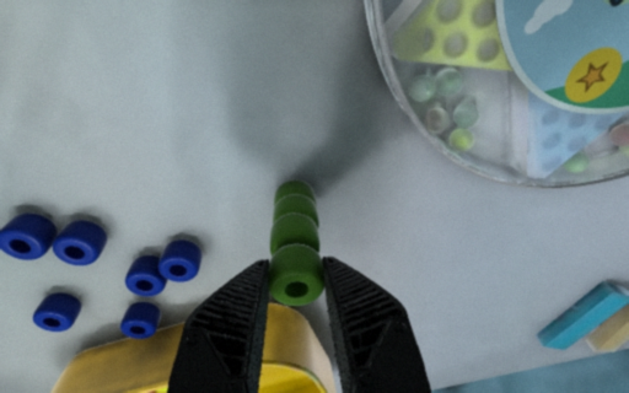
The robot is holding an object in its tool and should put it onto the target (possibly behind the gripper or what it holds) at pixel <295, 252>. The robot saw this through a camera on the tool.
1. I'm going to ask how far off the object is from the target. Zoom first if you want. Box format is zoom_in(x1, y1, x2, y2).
zoom_in(210, 190, 340, 320)
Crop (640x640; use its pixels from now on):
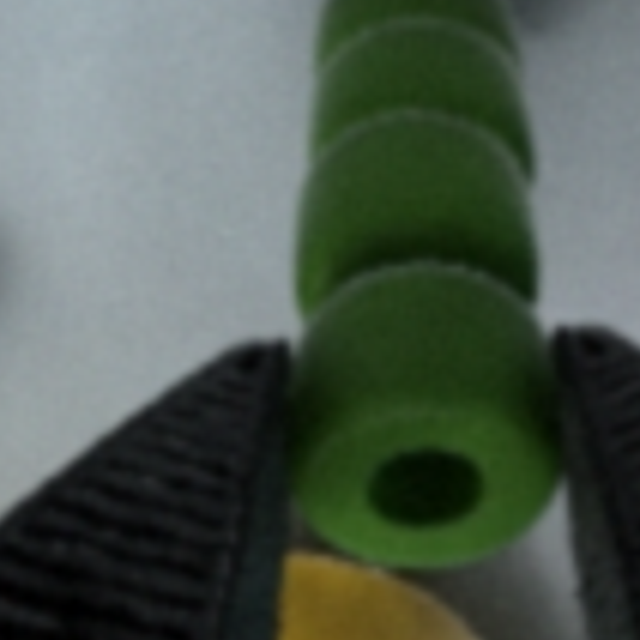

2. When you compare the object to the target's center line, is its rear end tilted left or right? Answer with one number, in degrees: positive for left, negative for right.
1

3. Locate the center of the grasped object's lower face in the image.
(422,347)

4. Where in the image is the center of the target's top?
(419,306)

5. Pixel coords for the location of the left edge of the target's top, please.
(300,314)

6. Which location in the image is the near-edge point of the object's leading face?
(416,256)

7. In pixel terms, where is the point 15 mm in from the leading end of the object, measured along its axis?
(425,457)

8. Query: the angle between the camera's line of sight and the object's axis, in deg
46°

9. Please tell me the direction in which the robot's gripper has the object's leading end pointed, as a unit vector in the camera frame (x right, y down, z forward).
[-0.07, -0.58, 0.81]

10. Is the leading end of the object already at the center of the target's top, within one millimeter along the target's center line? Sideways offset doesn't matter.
No

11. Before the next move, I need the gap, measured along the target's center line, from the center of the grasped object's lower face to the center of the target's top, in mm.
6 mm

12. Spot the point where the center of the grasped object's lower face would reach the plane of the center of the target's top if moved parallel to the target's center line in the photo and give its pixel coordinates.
(419,305)
